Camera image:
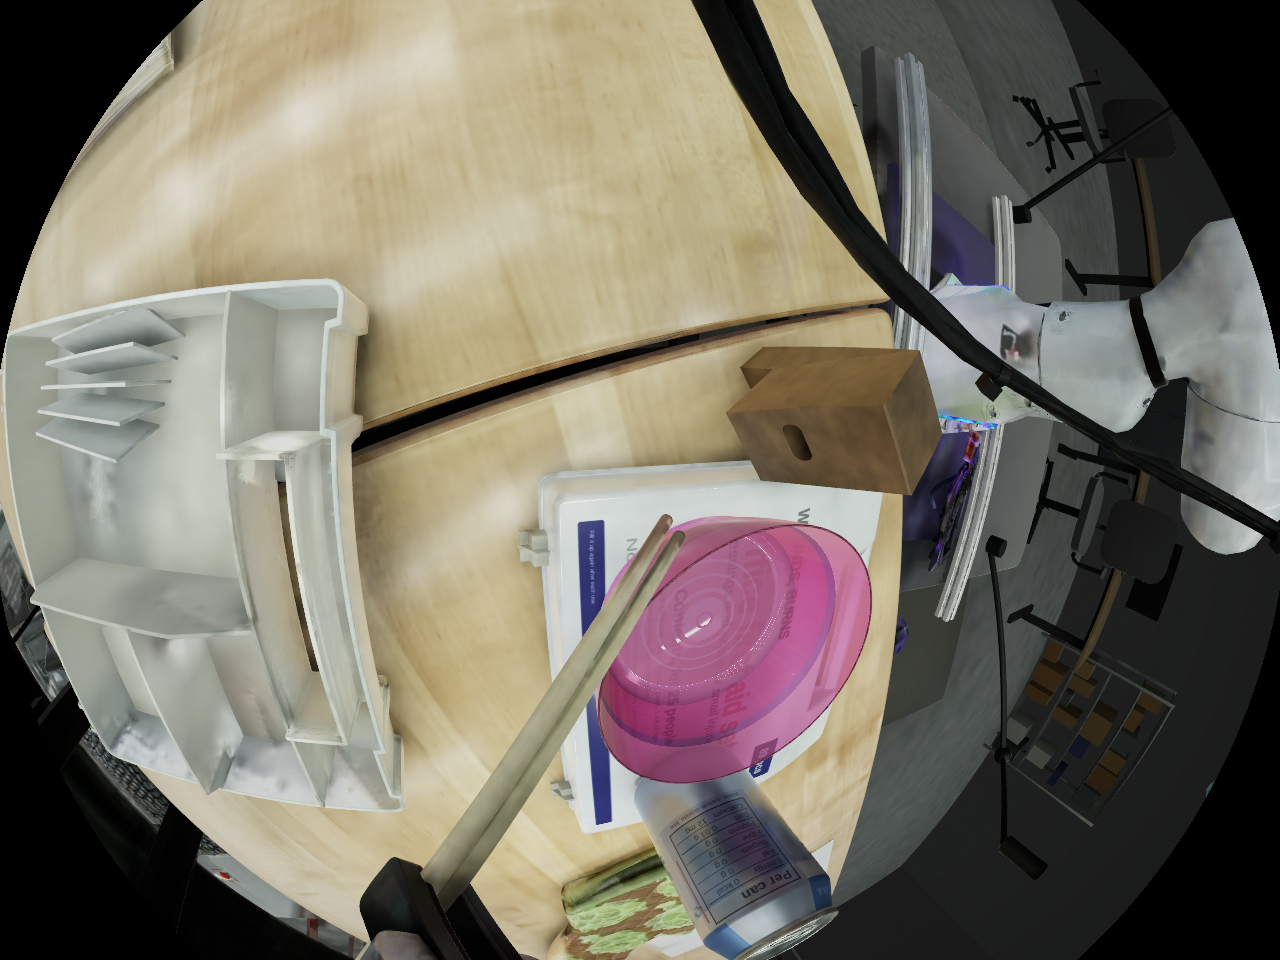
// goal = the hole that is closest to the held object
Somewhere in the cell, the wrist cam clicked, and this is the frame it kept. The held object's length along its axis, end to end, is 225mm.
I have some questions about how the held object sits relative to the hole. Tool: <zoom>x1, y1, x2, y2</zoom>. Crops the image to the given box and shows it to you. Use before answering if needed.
<zoom>470, 290, 840, 660</zoom>
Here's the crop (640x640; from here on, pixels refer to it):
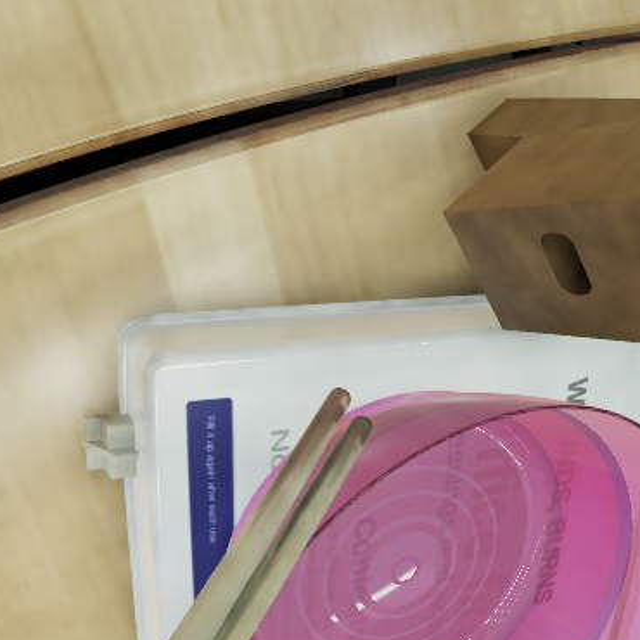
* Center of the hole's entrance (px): [566, 264]
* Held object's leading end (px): [354, 406]
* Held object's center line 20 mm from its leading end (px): [295, 503]
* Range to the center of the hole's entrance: 15.5 cm
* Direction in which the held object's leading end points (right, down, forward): [0.49, -0.69, 0.54]
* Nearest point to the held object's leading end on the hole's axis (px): [397, 450]
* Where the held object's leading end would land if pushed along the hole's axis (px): [529, 227]
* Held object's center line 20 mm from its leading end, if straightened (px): [269, 489]
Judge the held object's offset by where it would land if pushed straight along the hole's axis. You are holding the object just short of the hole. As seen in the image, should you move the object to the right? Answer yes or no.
Yes
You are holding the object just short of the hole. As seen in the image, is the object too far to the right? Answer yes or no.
No
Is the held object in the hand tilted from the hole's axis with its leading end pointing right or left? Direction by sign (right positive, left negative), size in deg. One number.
-13
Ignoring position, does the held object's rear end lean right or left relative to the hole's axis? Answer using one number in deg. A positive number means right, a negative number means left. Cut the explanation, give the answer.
13
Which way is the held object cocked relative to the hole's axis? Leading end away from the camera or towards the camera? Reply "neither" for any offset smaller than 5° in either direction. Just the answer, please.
Away
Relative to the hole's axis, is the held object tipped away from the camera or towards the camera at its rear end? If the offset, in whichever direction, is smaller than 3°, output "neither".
Towards
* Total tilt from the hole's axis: 16°
